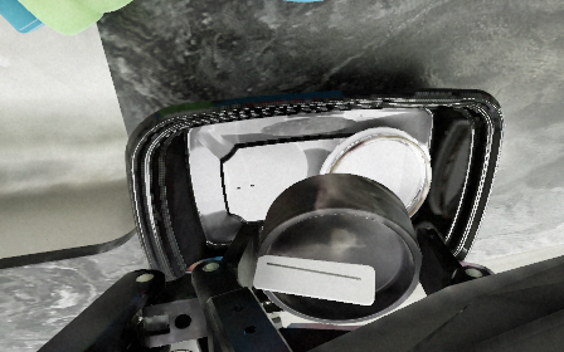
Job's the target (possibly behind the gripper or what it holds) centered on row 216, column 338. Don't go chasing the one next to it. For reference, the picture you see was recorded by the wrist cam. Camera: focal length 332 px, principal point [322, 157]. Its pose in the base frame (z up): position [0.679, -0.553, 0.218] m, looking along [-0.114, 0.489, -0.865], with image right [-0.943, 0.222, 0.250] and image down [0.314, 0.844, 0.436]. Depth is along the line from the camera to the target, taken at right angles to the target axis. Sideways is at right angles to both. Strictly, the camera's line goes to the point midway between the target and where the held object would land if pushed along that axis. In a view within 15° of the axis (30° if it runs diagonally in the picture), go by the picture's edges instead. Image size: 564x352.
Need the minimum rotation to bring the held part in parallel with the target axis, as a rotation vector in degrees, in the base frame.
[-1, -16, 0]

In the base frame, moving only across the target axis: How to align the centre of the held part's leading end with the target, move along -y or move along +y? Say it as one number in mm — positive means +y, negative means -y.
15.7

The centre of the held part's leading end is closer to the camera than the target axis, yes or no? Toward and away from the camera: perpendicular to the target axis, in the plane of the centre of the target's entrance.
Yes

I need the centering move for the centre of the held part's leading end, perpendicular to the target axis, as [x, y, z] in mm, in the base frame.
[-7.1, 15.7, 0.0]

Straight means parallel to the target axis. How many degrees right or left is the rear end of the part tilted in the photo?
16° left.

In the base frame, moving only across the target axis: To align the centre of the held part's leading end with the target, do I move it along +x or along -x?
-x

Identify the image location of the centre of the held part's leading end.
[337, 233]

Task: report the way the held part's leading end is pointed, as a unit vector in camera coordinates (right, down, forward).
[0.02, -0.50, 0.87]

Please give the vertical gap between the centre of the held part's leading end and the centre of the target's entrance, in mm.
31.6 mm

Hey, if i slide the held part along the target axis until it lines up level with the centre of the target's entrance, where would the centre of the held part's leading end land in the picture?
[321, 200]

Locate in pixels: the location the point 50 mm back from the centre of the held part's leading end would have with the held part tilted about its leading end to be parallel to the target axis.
[374, 315]
